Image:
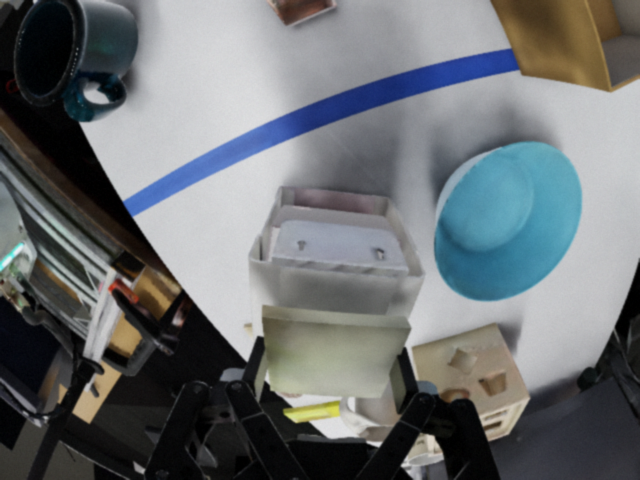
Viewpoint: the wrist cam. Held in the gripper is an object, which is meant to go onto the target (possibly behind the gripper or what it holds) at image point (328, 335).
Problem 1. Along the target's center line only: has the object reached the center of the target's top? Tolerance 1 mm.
no

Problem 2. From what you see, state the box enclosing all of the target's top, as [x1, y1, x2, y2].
[277, 267, 398, 379]

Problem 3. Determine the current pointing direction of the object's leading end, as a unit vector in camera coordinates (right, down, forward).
[0.03, -0.54, 0.84]

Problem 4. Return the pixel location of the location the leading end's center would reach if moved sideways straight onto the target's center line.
(327, 366)

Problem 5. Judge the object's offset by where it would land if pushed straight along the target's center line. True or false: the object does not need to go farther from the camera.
False

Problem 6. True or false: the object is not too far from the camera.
True

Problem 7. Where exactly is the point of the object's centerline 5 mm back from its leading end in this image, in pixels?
(329, 361)

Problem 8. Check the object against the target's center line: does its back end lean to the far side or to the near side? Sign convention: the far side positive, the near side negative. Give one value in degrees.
1

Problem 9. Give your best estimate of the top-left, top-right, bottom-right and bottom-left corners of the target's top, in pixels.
(278, 267), (398, 278), (361, 379), (277, 373)

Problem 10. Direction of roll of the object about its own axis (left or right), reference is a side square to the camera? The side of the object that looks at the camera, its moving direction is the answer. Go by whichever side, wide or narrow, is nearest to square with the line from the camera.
right

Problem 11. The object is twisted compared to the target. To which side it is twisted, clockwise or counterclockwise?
Counterclockwise

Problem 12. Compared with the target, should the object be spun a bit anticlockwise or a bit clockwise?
clockwise

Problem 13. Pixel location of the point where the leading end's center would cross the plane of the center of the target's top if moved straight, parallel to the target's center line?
(329, 323)

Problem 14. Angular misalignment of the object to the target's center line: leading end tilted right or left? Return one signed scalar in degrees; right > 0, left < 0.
0

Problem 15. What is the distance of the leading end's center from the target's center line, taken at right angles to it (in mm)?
13.1 mm
